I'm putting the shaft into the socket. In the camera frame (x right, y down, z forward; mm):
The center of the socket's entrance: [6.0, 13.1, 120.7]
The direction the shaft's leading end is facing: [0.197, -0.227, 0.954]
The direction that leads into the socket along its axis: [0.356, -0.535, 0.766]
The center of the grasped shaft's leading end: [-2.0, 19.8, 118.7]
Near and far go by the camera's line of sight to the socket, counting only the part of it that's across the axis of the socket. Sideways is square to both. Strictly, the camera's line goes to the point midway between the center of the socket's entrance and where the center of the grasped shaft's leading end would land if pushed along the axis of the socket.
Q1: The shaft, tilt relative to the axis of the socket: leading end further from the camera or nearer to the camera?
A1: Further

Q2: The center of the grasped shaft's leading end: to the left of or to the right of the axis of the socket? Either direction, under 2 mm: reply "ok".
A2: Left

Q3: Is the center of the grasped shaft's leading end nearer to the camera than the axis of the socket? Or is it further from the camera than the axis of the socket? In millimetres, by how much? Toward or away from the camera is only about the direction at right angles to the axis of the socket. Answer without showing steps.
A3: Further, 6.0 mm

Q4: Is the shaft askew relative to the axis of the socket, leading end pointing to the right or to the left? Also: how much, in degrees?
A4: Left, 1°
